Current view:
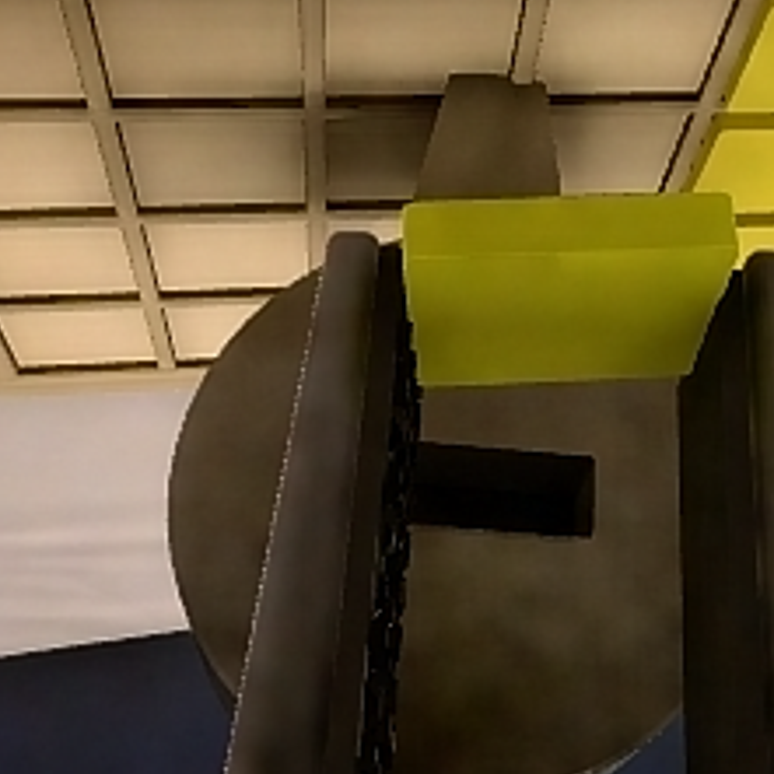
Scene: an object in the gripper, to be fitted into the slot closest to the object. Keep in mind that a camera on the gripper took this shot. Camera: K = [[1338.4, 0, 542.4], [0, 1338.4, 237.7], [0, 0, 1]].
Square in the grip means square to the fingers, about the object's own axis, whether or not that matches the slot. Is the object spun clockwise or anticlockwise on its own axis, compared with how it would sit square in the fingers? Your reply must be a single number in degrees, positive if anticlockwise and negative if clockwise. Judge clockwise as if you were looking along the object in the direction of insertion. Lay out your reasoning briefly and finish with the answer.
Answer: Across its leading end, its midline runs from (414, 362) to (690, 351)
Square in the fingers, that would run from (414, 350) to (691, 363)
So it's rolled about 6° anticlockwise
Answer: 6
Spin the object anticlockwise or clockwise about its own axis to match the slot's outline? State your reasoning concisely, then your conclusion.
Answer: Across its leading end, its midline runs from (414, 362) to (690, 351)
Matched to the slot, that would run from (414, 349) to (691, 365)
So it's rolled about 6° anticlockwise
Answer: Clockwise
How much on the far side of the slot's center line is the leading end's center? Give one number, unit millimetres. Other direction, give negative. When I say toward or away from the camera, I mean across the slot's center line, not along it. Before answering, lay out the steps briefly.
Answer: Leading end at (553, 357), slot at (470, 486)
Gap along the axis ≈ 45.8 mm
Pushed straight in, it lands at (497, 517)
Its miss has a component of 21.6 px nearer to the camera
Scale that way ≈ 7.99 px/mm
Offset = 21.6 / 7.99 = 2.7 mm
Answer: -2.7
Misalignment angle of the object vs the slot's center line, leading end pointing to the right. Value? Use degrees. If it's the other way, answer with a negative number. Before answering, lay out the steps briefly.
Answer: Leading end at (553, 357)
20 mm back along its center line: (567, 255)
If it were straight, that would be at (591, 248)
The difference has a component of 20.8 px to the left
At about 12.92 px/mm, that's 20.8 / 12.92 = 1.6 mm
Its rear end leans asin(1.6 / 20) = 5° that way, so its leading end points to the right
Answer: 5
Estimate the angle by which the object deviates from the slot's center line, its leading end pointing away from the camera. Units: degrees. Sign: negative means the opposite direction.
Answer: 3
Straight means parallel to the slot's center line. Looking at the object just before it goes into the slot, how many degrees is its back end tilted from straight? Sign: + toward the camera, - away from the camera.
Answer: +3°
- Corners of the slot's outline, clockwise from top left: (348, 435), (595, 456), (593, 538), (338, 517)
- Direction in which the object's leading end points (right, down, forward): [-0.05, 0.47, 0.88]
